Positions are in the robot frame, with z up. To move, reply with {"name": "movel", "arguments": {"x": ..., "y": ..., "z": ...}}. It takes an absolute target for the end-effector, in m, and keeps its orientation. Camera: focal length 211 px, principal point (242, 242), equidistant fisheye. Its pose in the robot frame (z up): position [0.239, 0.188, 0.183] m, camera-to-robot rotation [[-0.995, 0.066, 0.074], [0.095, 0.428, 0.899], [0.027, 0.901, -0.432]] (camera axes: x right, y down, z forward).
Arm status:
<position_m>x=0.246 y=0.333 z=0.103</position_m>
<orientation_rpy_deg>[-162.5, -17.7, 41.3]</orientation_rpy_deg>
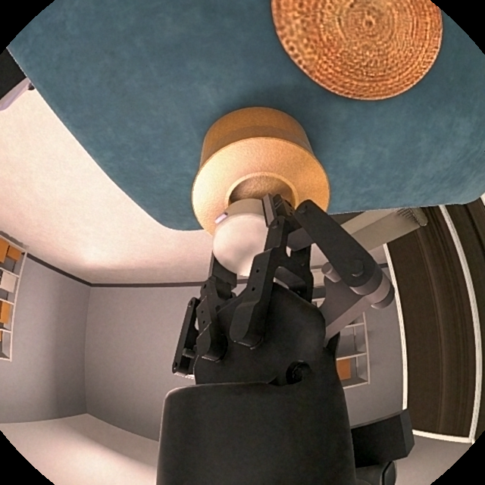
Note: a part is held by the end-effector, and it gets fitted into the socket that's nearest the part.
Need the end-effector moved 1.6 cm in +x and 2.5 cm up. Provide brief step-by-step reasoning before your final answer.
Now at x=0.246 y=0.333 z=0.103
Move by x=0.016 y=0.000 z=0.025
x: 0.246 + 0.016 = 0.262
y: 0.333 + 0.000 = 0.333
z: 0.103 + 0.025 = 0.128
Answer: {"name": "movel", "arguments": {"x": 0.262, "y": 0.333, "z": 0.128}}

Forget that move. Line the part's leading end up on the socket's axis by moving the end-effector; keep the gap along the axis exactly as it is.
{"name": "movel", "arguments": {"x": 0.236, "y": 0.321, "z": 0.099}}
